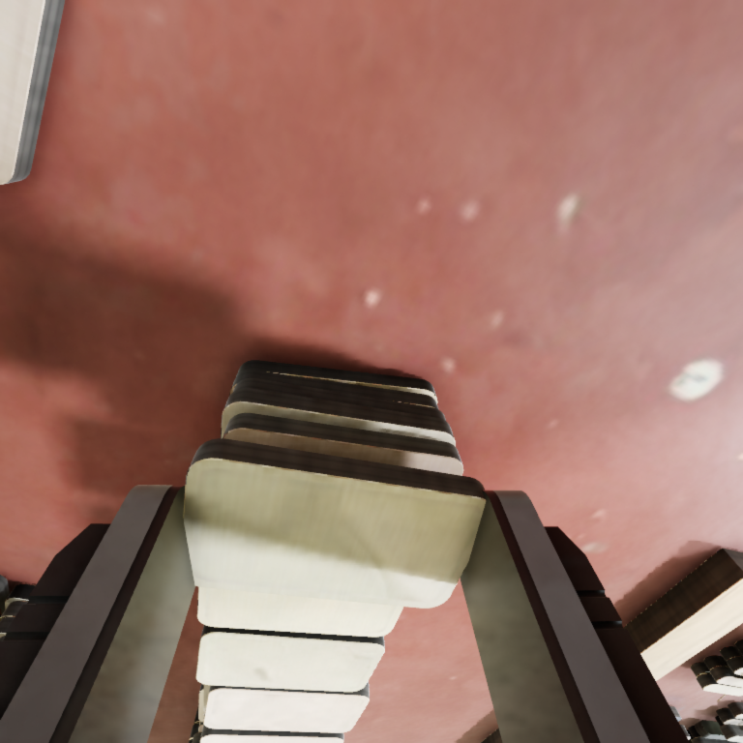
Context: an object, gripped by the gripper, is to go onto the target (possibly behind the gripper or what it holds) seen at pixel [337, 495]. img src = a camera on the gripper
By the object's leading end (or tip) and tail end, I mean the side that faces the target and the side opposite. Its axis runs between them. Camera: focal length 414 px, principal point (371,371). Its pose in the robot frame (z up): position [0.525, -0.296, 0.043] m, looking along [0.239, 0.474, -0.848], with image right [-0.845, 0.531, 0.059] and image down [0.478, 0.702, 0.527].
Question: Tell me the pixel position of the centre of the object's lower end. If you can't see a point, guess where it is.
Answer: (335,521)
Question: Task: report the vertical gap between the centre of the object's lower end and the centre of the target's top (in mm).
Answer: 11.7 mm
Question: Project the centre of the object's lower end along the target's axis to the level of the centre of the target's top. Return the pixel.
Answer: (336,472)
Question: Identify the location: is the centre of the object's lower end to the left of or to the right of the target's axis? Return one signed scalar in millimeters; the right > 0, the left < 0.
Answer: -0.5
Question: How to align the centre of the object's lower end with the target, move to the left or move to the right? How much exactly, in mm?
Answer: Right, 0.5 mm
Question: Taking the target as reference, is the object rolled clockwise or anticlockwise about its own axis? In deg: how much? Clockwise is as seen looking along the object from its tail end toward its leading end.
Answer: Clockwise, 1°
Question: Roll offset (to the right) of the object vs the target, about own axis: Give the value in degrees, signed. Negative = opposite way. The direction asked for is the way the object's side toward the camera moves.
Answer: 1
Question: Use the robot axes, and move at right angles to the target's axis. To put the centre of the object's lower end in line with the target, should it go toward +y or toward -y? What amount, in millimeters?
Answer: +y, 5.8 mm
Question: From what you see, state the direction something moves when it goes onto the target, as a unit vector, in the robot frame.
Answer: [0.00, 0.00, -1.00]
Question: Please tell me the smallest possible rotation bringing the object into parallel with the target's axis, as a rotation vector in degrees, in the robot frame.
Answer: [-3, 2, 0]
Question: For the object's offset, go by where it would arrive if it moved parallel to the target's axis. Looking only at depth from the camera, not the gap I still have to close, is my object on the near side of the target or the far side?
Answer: It's on the near side.
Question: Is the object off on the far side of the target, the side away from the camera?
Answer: No
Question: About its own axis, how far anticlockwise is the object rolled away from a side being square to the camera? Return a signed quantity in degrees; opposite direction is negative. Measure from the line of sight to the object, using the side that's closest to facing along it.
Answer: -12
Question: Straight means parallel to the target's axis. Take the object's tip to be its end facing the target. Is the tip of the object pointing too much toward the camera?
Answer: No
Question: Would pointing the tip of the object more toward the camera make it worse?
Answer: No
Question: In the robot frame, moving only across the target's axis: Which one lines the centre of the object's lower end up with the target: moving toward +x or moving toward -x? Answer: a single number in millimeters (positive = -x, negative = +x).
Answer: -3.5
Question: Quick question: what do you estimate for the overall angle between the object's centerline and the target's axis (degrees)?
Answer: 4°
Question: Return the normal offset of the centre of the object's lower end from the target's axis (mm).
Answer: 6.8 mm
